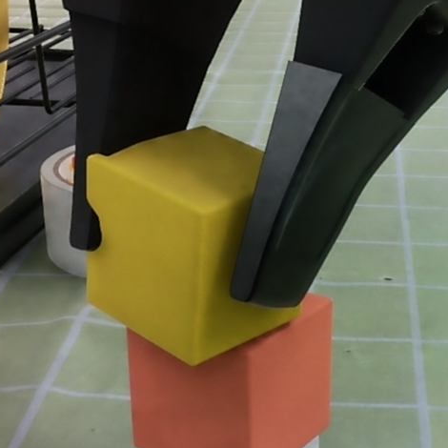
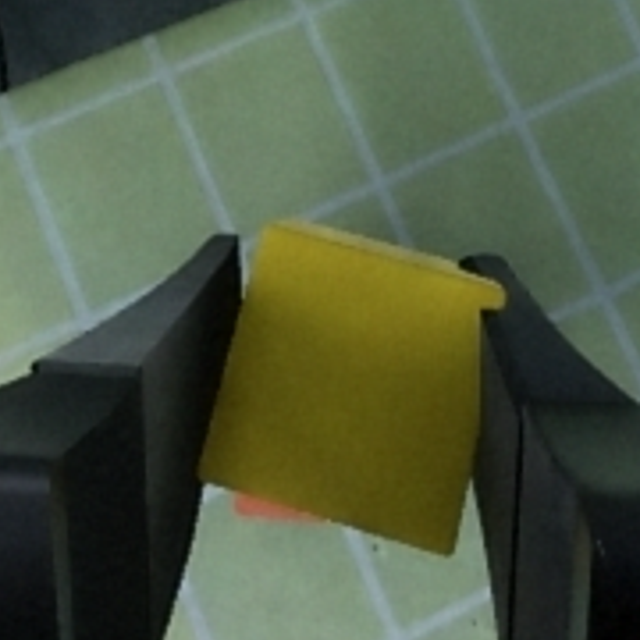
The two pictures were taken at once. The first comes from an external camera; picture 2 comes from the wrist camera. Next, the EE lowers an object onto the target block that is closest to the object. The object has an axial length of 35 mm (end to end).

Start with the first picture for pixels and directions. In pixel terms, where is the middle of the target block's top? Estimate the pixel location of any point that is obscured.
[231, 305]

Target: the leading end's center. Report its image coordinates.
[194, 310]

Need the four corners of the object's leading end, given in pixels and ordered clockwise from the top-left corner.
[84, 303], [196, 260], [302, 317], [192, 369]

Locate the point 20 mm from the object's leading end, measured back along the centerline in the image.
[199, 229]

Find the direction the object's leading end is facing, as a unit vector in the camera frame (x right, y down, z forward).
[-0.11, 0.86, 0.50]

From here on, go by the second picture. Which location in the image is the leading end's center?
[359, 341]

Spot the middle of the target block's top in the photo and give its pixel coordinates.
[346, 413]

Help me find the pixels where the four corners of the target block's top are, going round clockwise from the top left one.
[255, 296], [453, 313], [440, 534], [232, 518]

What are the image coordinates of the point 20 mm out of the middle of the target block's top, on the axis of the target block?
[356, 450]

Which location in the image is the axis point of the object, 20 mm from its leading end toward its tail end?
[356, 362]

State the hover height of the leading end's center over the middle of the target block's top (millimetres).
3.2

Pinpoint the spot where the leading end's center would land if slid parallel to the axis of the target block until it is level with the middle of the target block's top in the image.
[358, 337]

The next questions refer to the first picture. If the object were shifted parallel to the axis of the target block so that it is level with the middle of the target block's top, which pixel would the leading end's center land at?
[195, 323]

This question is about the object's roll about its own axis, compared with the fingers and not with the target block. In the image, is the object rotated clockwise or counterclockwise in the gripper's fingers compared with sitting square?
clockwise

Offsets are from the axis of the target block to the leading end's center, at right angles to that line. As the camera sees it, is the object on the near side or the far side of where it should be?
the near side

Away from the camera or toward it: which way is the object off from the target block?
toward

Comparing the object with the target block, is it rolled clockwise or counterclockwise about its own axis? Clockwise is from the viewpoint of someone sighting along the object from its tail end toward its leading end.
clockwise

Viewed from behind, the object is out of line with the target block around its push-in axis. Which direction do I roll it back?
Counterclockwise

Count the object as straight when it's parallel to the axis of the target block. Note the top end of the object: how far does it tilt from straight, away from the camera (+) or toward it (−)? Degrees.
-5°

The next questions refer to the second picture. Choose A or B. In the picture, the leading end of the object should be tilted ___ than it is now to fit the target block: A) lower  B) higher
B
